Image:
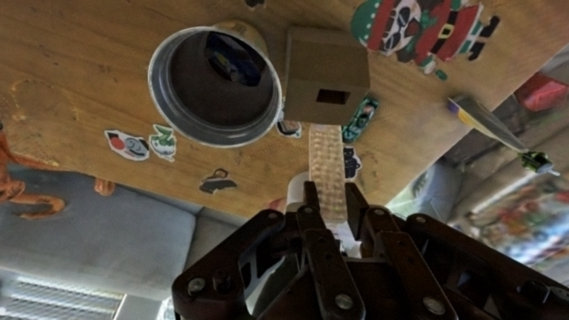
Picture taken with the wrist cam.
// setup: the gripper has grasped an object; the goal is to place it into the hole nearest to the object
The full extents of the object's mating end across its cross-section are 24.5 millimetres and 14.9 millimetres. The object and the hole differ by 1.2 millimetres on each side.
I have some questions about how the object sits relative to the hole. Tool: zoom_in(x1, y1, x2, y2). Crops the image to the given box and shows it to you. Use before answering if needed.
zoom_in(210, 20, 420, 230)
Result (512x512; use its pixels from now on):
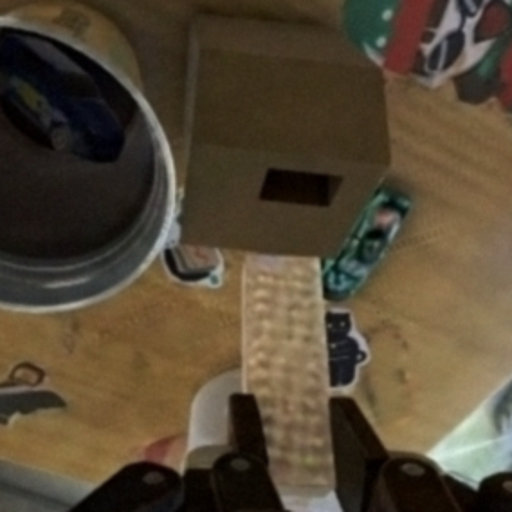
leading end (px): (279, 267)
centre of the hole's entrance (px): (299, 188)
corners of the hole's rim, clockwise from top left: (267, 168), (344, 176), (329, 207), (258, 199)
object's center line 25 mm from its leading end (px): (282, 333)
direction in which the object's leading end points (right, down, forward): [0.04, -0.89, 0.45]

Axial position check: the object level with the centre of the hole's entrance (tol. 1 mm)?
no
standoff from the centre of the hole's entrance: 3.3 cm
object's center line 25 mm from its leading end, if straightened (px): (279, 334)
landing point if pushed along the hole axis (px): (279, 190)

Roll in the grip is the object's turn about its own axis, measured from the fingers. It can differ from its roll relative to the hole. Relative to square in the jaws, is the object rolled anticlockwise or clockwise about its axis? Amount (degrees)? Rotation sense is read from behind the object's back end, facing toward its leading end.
1° anticlockwise

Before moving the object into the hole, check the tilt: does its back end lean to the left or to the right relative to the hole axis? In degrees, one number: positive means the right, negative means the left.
+2

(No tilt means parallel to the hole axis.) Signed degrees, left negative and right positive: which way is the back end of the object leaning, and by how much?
+2°

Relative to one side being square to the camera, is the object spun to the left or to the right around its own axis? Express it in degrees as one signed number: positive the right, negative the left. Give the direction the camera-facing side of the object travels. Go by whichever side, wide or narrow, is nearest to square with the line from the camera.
+9

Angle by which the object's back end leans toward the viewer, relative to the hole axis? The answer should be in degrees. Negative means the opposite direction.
+1
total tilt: 3°
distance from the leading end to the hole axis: 0.7 cm
